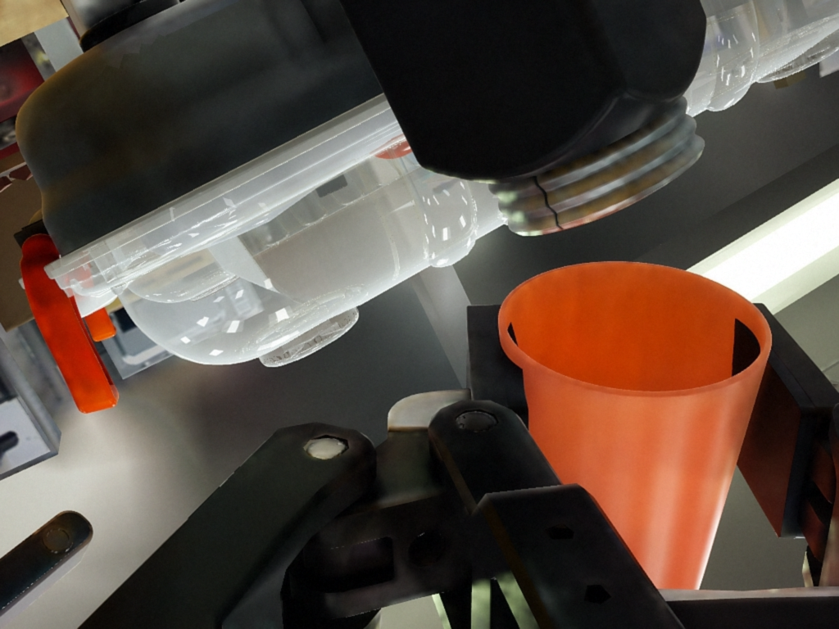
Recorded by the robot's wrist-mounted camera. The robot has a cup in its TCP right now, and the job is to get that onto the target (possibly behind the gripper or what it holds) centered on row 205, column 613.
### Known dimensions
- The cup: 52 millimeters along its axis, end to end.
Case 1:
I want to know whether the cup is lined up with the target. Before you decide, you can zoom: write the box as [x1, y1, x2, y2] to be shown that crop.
[349, 80, 839, 570]
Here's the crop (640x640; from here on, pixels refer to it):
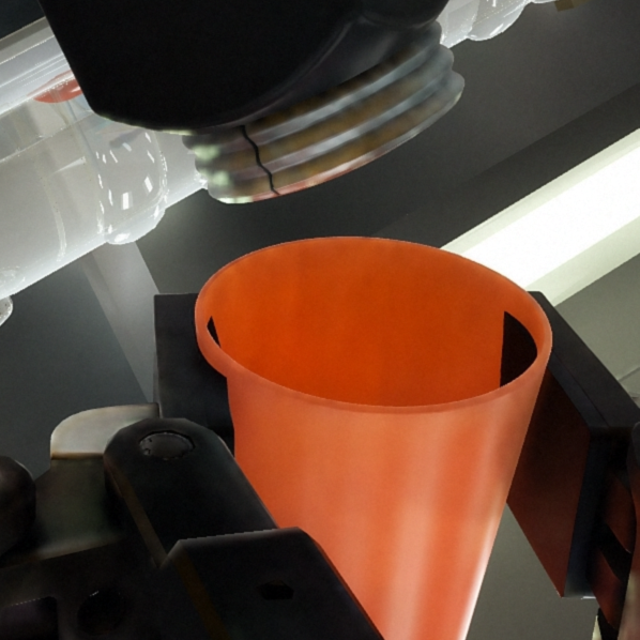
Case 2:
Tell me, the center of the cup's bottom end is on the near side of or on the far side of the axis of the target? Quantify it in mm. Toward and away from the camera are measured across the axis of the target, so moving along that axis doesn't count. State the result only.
Near side, 2.4 mm
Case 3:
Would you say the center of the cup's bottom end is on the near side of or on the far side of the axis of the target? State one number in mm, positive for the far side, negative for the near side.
-2.4
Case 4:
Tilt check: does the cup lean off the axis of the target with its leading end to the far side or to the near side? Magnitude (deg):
Near side, 13°
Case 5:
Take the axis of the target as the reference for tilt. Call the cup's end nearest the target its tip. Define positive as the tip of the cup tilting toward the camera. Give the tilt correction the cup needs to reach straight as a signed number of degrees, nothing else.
-13
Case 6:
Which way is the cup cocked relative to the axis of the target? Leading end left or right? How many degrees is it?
Right, 25°
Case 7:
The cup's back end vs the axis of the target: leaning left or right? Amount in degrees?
Left, 25°
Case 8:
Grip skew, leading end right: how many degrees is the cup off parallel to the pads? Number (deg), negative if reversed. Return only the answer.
-1
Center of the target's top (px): [345, 163]
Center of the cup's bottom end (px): [370, 309]
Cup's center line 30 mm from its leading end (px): [352, 517]
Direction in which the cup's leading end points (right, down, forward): [-0.03, -0.88, -0.48]
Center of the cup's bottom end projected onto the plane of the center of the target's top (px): [313, 182]
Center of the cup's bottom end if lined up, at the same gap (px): [401, 290]
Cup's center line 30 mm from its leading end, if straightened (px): [466, 527]
